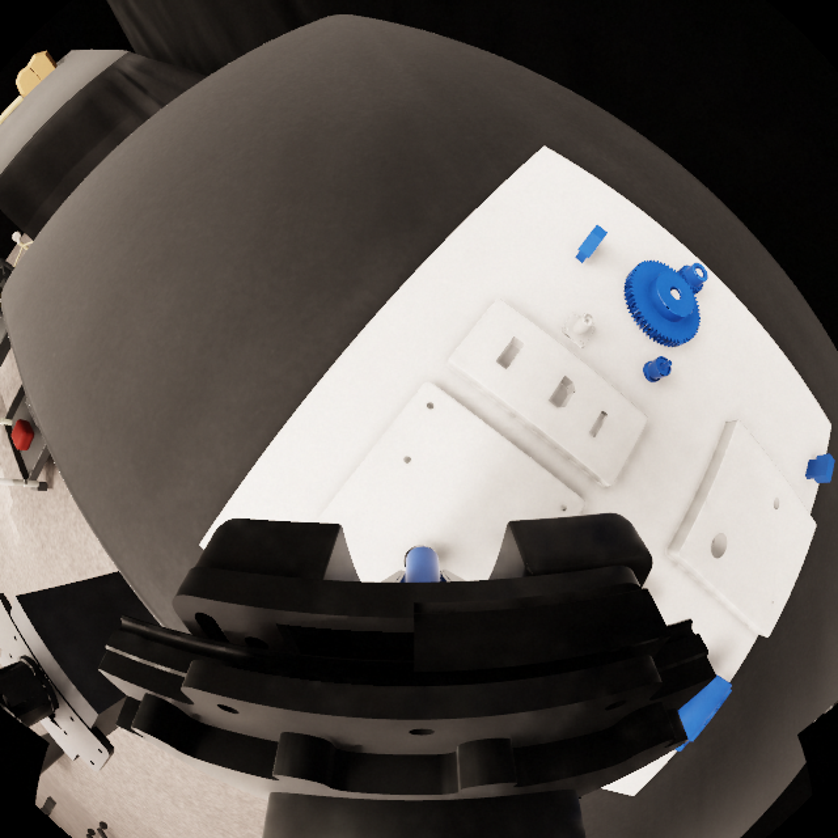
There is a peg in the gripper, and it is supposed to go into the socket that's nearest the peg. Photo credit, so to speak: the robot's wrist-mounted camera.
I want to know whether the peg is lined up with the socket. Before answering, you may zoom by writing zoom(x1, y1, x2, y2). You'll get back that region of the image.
zoom(340, 480, 480, 620)
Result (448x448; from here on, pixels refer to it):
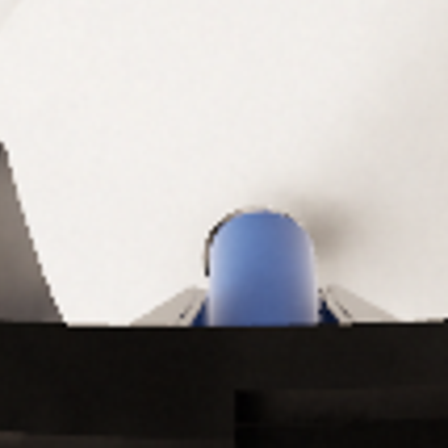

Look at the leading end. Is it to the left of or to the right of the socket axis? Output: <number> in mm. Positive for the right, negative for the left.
1

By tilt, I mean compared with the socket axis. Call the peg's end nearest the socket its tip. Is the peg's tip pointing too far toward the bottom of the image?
No

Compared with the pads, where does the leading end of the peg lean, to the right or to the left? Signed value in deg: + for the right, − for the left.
0

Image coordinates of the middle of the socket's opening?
(257, 258)

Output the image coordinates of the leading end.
(262, 255)

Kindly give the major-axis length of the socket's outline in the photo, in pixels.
108 px

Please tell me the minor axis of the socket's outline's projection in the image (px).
102 px

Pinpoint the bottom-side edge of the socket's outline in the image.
(257, 309)

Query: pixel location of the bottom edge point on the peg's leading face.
(262, 299)

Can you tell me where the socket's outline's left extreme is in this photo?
(203, 258)

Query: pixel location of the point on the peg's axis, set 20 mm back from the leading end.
(263, 319)

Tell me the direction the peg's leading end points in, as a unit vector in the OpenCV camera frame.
[0.00, -0.10, 0.99]

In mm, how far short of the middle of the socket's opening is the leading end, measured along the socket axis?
Unclear from nearly end-on: probably 3 to 23 mm. A look from the side would settle it.

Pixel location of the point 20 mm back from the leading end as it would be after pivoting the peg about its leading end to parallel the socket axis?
(265, 285)

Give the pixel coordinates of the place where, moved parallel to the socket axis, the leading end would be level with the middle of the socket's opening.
(261, 248)
